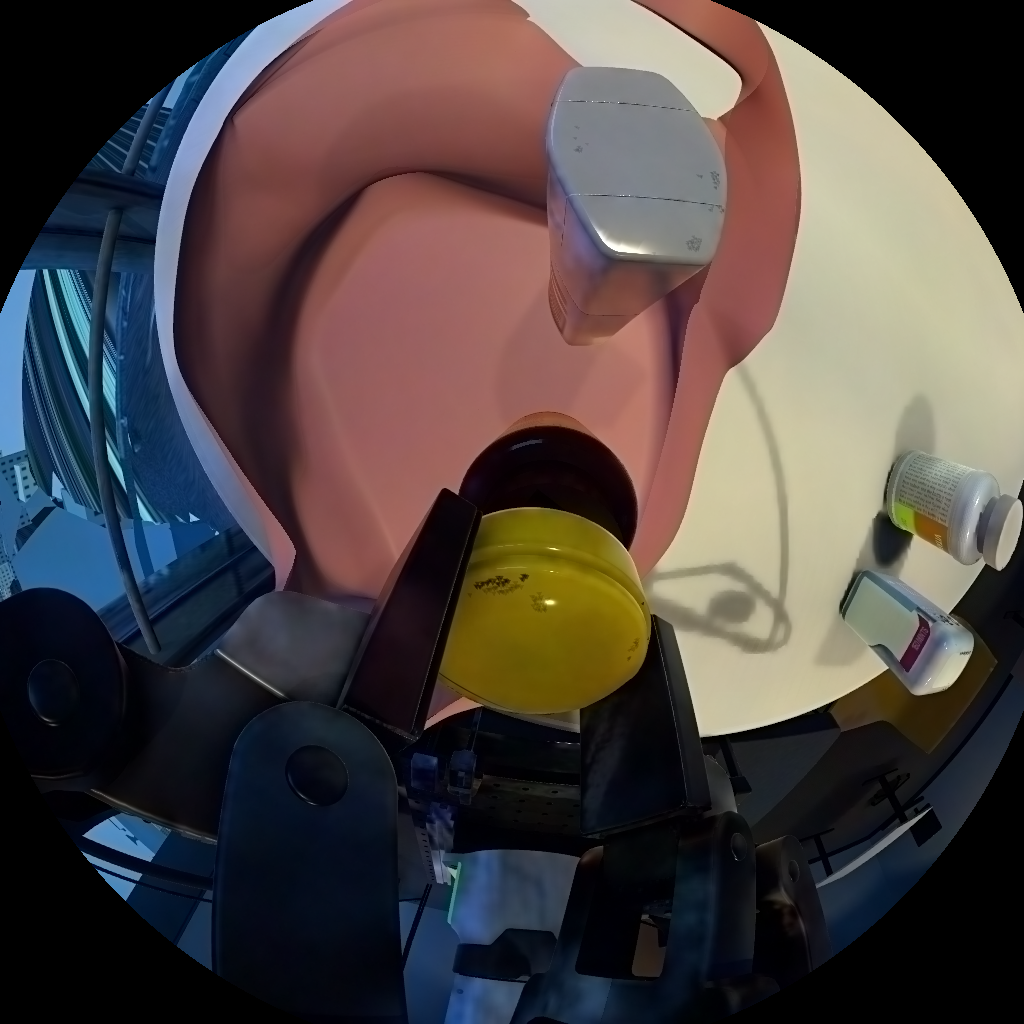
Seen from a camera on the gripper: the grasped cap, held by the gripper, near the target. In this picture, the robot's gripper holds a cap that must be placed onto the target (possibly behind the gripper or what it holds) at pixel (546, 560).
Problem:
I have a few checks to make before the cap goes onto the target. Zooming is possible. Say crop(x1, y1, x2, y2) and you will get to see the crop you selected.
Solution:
crop(350, 390, 670, 710)
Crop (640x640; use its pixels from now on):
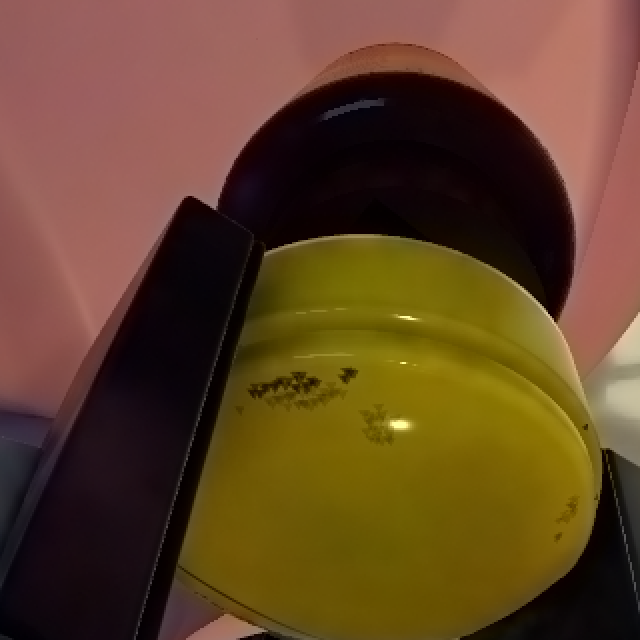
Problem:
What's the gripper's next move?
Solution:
Swing the cap's back end 13 degrees toward the viewer, pivoting on its leading end. Move the cap 0.0021 m to the right and 0.0052 m toward the viewer. Then push it straight on.
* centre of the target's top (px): [392, 341]
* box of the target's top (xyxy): [235, 186, 550, 471]
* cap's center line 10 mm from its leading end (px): [361, 496]
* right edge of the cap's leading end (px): [574, 424]
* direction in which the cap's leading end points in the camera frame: [0.10, -0.51, 0.86]
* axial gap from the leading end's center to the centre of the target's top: 0.0062 m
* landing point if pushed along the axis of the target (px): [370, 386]
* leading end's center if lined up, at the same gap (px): [392, 370]
